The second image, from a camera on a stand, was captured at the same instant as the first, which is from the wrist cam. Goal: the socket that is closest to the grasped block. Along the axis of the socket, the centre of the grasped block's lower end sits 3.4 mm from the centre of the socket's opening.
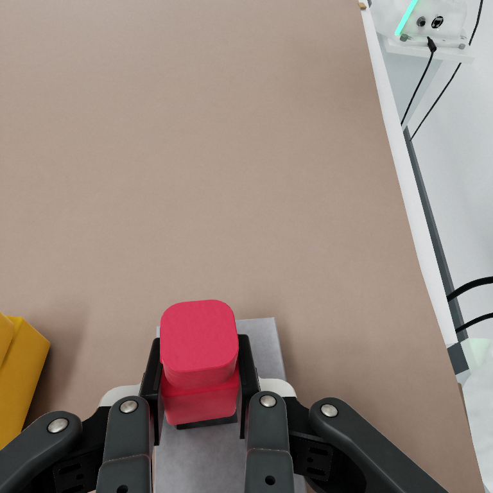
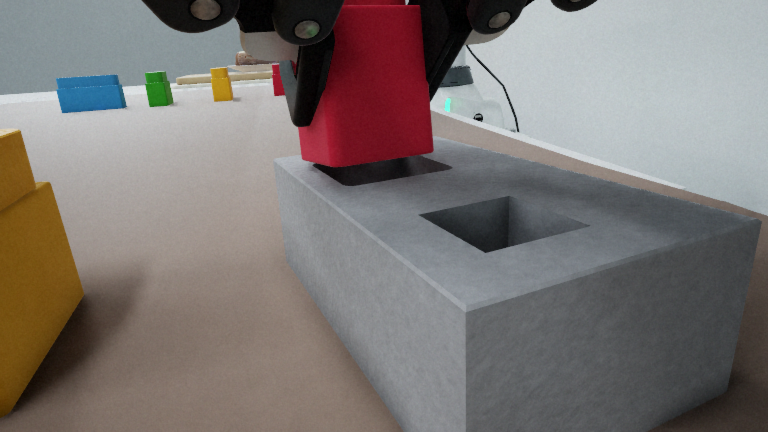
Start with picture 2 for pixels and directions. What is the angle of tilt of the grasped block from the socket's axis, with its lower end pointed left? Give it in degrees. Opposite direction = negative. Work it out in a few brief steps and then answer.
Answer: Lower end at [365, 156]
30 mm back along its center line: [354, 48]
If it were straight, that would be at [357, 47]
The difference has a component of 3.8 px left
At about 3.64 px/mm, that's 3.8 / 3.64 = 1.0 mm
Its upper end leans asin(1.0 / 30) = 2° that way, so its lower end points right
=> -2

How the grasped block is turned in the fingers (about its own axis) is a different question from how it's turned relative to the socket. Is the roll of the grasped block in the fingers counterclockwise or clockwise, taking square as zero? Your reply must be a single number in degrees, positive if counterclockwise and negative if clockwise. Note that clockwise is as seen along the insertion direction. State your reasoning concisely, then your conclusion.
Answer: Across its lower end, its midline runs from [315, 163] to [411, 149]
Square in the fingers, that would run from [313, 163] to [413, 149]
So it's rolled about 6° counterclockwise
=> 6

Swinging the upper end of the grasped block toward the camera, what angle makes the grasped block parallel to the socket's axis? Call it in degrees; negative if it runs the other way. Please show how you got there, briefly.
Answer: If it were straight, the grasped block would be seen about 78° from end-on
It's seen about 84° from end-on
Its upper end leans 84 - 78 = 6° away from the camera, so its lower end points toward the camera
=> 6

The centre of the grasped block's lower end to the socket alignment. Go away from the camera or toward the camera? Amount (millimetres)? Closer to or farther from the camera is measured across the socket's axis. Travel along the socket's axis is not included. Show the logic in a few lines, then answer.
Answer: Picture 2: lower end at [365, 156], socket at [379, 166]
Picture 1: lower end at [199, 386], socket at [207, 387]
Let g be the gap along the axis, d the offset away from picture 2's camera, and s the offset to the right in picture 2
s ≈ -3.9 mm
In picture 2 it looks 3.0 mm out along the axis: 0.97 g + 0.23 d = 3.0
In picture 1 it looks 0.6 mm out along the axis: 0.21 g + 0.95 d - 0.23 s = 0.6
Solving: g = 3.3 mm, d = -1.1 mm
=> away, 1.1 mm

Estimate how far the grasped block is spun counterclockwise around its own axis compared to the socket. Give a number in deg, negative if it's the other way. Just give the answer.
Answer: 2

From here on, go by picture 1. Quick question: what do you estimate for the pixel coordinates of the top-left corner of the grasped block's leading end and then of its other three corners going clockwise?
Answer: [165, 358], [227, 351], [236, 415], [166, 426]

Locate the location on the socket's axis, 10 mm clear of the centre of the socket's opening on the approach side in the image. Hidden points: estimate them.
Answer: [208, 382]

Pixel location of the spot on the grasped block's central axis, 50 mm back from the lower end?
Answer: [199, 339]

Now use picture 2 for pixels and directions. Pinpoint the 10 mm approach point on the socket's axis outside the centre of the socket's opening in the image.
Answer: [377, 132]

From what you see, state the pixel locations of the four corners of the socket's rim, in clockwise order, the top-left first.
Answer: [309, 164], [403, 150], [457, 168], [346, 187]

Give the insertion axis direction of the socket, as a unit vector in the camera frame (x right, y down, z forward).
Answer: [0.06, 0.94, 0.32]

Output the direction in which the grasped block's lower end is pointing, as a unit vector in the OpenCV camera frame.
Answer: [0.09, 0.97, 0.23]

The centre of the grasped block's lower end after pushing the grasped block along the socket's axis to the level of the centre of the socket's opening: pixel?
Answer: [366, 167]

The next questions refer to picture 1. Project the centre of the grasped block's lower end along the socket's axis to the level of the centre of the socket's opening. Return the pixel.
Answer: [199, 387]

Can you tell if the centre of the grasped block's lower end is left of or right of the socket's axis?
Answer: left

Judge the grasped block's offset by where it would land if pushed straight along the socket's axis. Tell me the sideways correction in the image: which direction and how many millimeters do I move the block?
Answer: Right, 4.1 mm

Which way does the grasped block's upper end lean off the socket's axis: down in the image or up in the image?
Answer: up

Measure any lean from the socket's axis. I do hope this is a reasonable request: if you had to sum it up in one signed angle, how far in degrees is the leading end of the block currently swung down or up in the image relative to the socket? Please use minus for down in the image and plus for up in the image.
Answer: -6°
